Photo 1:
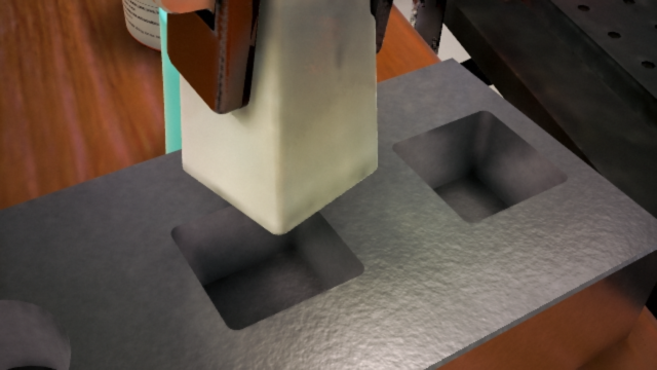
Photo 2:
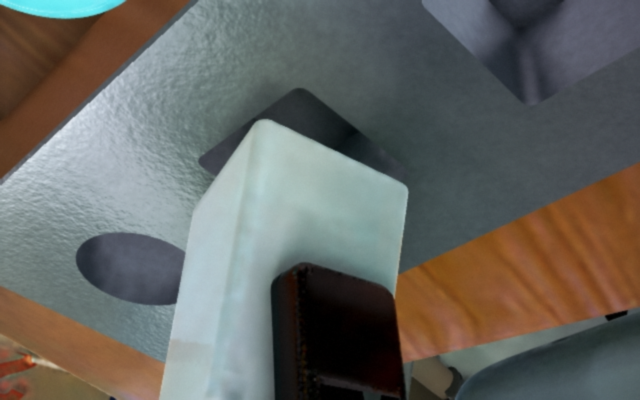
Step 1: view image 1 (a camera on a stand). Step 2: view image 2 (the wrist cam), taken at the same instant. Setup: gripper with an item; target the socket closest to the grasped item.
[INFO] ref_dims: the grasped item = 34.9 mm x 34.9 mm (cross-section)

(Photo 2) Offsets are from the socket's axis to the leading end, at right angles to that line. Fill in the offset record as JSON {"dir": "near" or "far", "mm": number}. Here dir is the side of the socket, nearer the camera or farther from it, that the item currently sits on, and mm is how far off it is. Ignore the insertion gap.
{"dir": "near", "mm": 11}
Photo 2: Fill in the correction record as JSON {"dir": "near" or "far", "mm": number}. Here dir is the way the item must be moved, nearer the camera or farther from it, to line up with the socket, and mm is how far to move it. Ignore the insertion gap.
{"dir": "far", "mm": 11}
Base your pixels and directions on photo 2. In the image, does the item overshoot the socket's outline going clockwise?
No.
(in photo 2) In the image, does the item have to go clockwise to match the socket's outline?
Yes.
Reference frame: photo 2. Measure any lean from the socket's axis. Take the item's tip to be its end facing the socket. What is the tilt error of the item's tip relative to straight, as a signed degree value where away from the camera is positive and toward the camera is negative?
+2°
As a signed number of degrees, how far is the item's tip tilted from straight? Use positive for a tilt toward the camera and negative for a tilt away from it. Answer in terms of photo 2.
-2°
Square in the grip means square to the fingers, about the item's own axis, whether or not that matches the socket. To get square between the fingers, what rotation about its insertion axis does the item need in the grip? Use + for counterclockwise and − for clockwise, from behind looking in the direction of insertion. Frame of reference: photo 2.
-8°
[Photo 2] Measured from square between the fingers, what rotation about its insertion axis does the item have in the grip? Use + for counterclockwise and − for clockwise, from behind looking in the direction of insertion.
8°
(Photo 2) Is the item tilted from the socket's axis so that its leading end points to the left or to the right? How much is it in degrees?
1° right
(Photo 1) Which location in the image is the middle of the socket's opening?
(266, 250)
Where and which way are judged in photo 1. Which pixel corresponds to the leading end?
(280, 169)
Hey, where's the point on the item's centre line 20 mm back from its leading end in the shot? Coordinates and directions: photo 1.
(279, 101)
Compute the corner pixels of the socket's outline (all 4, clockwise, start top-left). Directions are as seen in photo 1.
(167, 229), (294, 181), (368, 271), (231, 333)
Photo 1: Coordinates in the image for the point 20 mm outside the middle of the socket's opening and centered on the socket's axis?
(264, 192)
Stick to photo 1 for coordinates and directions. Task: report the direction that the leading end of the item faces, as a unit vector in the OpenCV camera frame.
[-0.02, 0.76, 0.65]
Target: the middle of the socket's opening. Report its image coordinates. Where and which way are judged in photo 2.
(302, 167)
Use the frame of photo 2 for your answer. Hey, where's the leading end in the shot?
(297, 198)
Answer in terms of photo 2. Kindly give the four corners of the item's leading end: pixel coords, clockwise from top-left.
(260, 111), (413, 185), (327, 267), (191, 210)
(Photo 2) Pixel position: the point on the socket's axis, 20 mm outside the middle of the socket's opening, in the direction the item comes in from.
(294, 234)
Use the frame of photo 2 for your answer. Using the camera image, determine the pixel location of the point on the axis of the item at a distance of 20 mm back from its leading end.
(285, 274)
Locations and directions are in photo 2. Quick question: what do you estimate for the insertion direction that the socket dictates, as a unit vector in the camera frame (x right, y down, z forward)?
[0.08, -0.76, 0.64]
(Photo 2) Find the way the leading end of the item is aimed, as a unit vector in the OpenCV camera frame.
[0.10, -0.74, 0.66]
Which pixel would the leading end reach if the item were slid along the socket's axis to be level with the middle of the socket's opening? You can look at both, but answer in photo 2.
(305, 136)
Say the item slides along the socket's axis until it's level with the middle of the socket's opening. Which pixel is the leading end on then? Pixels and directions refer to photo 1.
(281, 221)
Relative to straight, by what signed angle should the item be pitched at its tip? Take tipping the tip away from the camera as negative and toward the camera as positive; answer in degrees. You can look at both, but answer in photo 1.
-2°
